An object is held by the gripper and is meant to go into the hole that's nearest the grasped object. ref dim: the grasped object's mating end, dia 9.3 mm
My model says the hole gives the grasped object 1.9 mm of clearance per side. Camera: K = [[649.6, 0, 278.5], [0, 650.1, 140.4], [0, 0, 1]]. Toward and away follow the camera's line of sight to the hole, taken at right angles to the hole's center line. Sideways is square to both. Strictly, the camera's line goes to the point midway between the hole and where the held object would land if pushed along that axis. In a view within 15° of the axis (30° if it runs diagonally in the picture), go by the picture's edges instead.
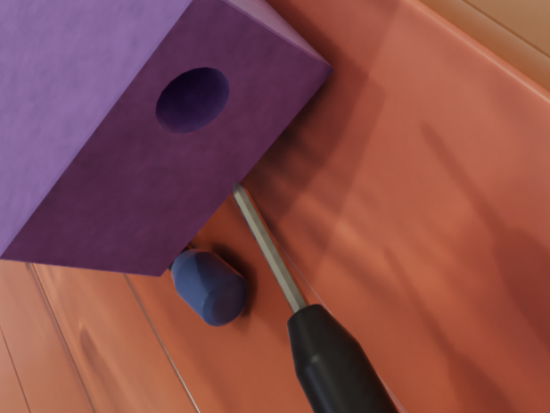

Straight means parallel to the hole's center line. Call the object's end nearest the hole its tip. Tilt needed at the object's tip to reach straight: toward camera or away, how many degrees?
Away, 8°
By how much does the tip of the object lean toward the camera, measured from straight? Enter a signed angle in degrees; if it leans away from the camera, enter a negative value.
8°
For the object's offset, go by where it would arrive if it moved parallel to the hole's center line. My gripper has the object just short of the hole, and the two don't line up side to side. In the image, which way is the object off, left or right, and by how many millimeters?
Left, 2.3 mm
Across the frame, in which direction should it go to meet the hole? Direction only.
right
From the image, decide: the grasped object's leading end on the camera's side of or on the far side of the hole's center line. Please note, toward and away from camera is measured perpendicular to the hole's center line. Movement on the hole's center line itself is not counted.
far side
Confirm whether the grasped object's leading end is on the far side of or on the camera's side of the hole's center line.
far side
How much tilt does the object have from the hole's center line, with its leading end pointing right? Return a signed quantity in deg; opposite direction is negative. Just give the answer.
7
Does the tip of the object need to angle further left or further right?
Further left
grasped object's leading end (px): (233, 180)
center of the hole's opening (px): (193, 101)
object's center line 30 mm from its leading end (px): (331, 366)
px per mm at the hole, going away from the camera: 4.3
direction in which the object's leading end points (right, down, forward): [-0.45, -0.76, 0.48]
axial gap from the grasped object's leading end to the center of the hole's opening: 1.60 cm
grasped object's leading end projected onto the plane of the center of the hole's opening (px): (186, 116)
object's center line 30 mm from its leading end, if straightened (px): (350, 343)
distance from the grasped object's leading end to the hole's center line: 0.30 cm
